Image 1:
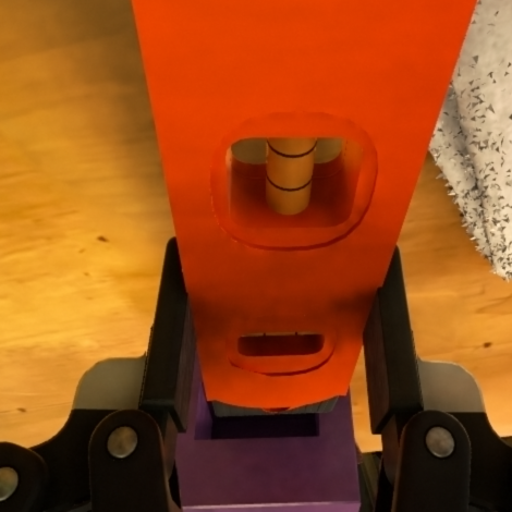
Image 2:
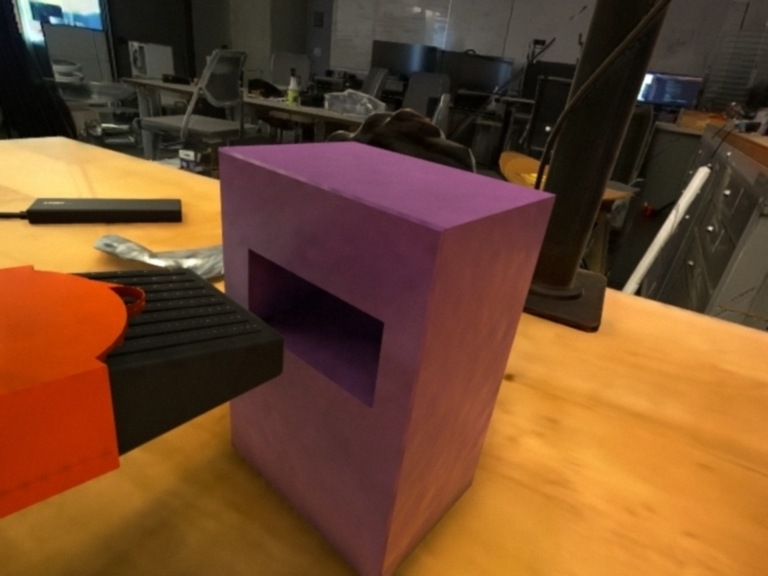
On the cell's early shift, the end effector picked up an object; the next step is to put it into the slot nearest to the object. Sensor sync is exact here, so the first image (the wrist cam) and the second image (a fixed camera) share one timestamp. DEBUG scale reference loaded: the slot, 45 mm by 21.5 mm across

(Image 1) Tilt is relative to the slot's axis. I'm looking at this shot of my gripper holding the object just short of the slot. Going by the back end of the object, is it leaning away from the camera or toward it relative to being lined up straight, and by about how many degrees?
Toward the camera, 3.4°
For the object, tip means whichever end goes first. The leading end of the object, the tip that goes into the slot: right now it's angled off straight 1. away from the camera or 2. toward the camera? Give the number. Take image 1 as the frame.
1
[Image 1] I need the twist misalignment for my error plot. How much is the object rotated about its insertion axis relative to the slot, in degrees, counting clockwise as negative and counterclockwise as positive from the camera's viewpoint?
2.0°
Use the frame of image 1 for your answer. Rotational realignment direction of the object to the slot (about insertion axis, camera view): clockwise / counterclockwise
clockwise
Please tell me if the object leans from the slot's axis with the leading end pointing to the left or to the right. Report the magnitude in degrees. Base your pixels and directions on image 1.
left, 3.2°
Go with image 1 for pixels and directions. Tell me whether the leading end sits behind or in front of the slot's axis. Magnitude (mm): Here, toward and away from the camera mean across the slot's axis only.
in front, 5 mm
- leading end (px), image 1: (273, 403)
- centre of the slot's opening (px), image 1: (258, 408)
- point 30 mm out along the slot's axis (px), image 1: (252, 371)
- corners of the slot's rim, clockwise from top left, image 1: (199, 382), (317, 378), (320, 436), (194, 440)
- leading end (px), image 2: (232, 314)
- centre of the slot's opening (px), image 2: (305, 322)
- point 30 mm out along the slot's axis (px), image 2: (176, 375)
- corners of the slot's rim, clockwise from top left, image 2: (247, 247), (384, 322), (372, 409), (248, 322)
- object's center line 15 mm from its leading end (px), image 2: (158, 333)
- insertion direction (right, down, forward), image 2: [0.65, -0.26, 0.71]
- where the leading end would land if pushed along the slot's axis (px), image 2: (288, 295)
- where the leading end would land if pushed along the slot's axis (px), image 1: (275, 419)
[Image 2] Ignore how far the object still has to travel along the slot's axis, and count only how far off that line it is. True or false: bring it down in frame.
True
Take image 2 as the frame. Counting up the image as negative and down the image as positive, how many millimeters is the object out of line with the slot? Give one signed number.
-7 mm
